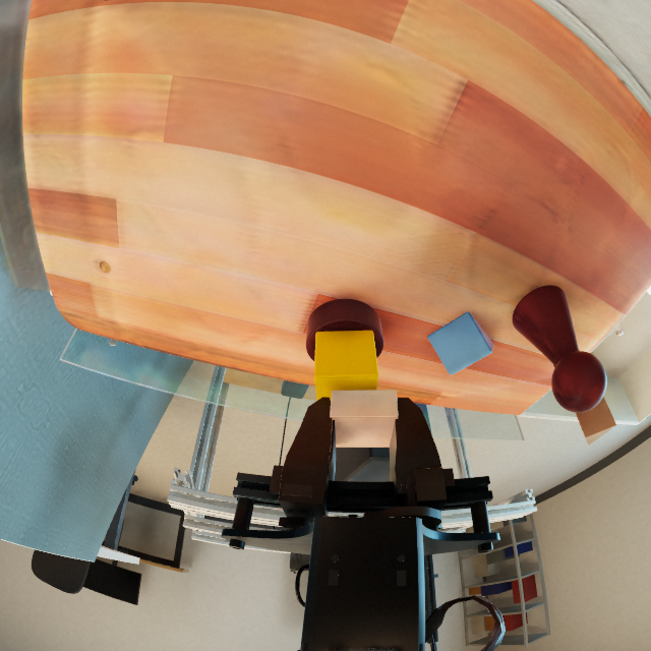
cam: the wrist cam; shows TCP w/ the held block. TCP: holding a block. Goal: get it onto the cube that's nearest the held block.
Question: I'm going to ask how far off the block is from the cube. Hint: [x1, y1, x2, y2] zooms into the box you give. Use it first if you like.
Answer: [270, 300, 460, 490]
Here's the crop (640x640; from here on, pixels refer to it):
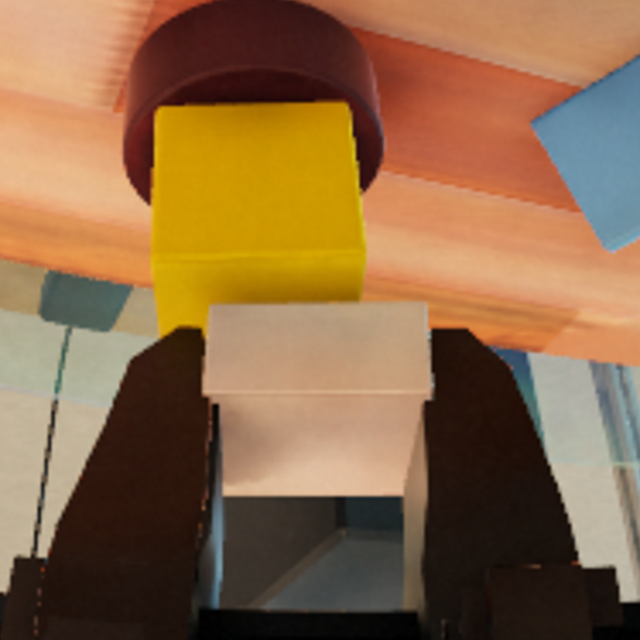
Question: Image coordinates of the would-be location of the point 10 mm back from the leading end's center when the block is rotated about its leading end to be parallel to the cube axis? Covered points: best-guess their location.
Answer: (322, 424)
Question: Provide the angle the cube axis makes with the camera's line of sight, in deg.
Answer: 57°
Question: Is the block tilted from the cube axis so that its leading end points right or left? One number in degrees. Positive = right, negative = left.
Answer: 4
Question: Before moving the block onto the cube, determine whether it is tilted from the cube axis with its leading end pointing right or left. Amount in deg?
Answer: right, 4°
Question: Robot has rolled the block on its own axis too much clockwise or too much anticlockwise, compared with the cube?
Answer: anticlockwise
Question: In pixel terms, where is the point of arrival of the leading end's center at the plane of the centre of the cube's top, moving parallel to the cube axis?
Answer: (315, 333)
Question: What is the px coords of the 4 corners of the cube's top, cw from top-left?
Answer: (147, 259), (370, 253), (353, 366), (162, 371)
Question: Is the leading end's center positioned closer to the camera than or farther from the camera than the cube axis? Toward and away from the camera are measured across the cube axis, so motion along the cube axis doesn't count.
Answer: farther
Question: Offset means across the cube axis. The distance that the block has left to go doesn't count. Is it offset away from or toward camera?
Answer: Away
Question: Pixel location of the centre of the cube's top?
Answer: (258, 318)
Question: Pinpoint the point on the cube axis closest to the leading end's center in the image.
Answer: (259, 346)
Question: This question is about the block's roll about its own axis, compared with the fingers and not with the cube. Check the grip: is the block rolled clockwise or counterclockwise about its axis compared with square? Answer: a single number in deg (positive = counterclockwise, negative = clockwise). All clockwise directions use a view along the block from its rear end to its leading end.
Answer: 2
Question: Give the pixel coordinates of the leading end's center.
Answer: (317, 361)
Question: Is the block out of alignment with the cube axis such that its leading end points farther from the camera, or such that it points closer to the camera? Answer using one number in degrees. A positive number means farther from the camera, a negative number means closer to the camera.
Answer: 3
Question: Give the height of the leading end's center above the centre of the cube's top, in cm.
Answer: 0.46 cm
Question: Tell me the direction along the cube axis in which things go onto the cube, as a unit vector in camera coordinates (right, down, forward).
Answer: [0.01, -0.70, 0.71]
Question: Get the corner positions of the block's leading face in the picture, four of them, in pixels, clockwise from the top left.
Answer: (208, 301), (426, 299), (412, 411), (223, 413)
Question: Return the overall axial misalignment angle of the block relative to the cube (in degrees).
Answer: 5°
